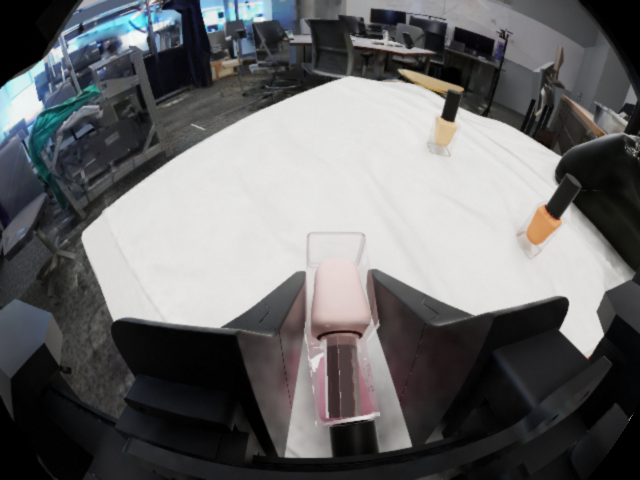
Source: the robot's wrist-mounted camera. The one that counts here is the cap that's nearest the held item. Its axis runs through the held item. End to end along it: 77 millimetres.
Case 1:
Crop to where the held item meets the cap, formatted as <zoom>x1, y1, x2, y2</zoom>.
<zoom>290, 330, 440, 480</zoom>
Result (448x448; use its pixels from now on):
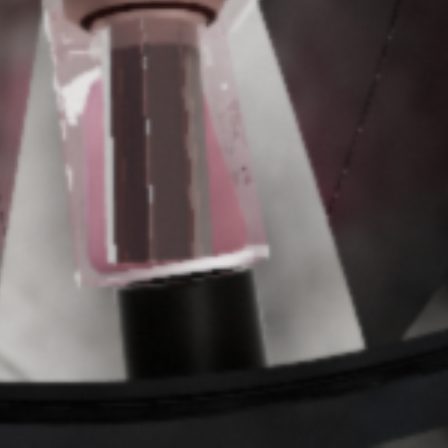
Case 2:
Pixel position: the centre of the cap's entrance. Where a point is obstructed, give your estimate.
(183, 277)
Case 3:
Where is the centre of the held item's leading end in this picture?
(160, 260)
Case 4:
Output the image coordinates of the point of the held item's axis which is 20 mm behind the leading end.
(153, 109)
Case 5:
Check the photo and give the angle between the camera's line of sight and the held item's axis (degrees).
87.9
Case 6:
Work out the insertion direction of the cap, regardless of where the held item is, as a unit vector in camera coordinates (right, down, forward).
[0.11, 0.77, -0.63]
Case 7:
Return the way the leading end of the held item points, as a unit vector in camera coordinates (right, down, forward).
[0.02, 0.77, -0.63]
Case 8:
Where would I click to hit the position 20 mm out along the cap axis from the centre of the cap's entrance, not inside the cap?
(161, 126)
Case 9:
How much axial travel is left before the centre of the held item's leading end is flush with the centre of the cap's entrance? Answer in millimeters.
2.5 mm
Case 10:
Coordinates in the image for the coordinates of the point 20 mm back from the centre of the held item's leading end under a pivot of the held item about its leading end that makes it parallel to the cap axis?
(139, 110)
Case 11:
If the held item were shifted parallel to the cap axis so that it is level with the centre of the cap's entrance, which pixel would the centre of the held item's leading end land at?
(162, 279)
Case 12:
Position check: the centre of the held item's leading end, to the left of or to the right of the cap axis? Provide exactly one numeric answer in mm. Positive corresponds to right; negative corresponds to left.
-2.5
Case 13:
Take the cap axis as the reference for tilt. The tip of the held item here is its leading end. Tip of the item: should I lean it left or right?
Right.
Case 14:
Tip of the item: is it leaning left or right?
Left.
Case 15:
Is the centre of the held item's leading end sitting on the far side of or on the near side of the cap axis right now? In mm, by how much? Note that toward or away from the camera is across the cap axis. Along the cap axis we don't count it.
Unclear from this view: probably between 19.0 mm to the near side and 6.0 mm to the far side. A closer look or another angle would help.
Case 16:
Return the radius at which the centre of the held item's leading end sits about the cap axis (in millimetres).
2.5
